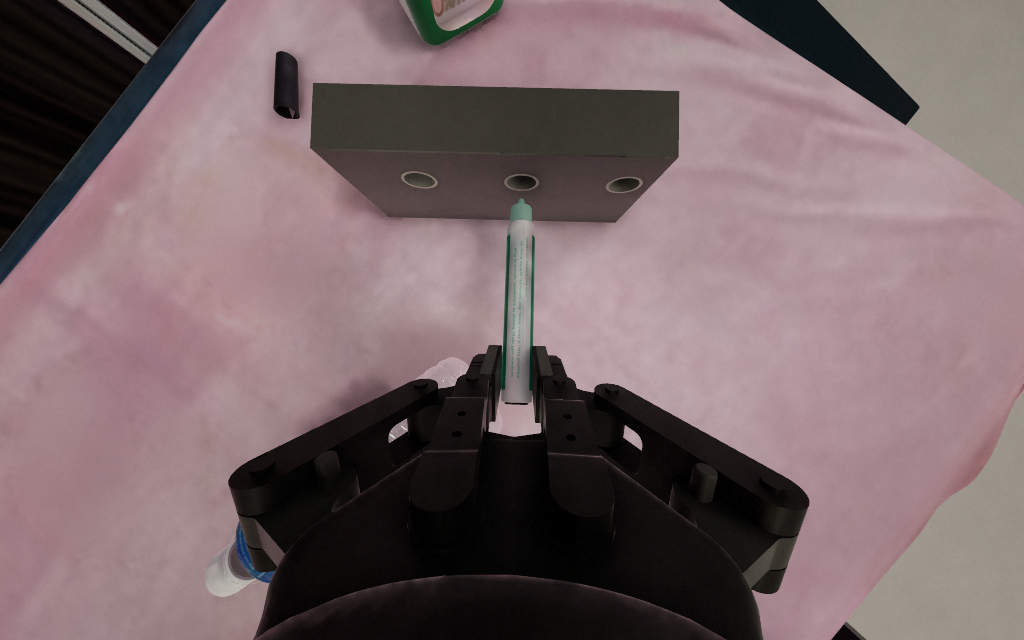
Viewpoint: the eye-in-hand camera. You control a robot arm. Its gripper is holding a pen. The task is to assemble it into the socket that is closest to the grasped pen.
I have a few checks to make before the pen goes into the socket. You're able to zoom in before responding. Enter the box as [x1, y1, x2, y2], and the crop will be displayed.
[440, 140, 570, 270]
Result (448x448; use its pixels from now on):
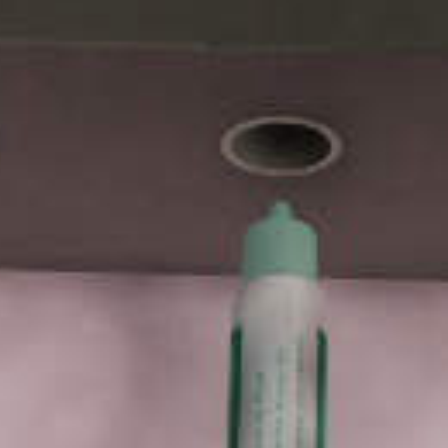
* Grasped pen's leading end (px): (280, 202)
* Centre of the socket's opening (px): (281, 147)
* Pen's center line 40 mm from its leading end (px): (275, 414)
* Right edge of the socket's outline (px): (332, 148)
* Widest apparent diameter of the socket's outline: 101 px
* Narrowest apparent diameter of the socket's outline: 49 px
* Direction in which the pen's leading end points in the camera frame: [0.03, -0.97, 0.24]
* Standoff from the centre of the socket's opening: 7 mm
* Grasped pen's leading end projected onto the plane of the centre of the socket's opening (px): (281, 163)

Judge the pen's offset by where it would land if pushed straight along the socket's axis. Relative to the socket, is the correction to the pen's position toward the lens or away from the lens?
Toward the lens

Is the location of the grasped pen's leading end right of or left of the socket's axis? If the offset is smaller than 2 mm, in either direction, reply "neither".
neither

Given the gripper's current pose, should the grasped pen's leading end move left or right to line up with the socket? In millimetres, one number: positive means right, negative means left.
0

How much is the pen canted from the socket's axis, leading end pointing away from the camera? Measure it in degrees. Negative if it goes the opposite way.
12.5

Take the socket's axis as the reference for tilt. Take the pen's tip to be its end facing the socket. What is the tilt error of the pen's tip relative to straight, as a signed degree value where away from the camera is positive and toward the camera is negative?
+12.5°
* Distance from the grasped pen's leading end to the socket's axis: 6 mm
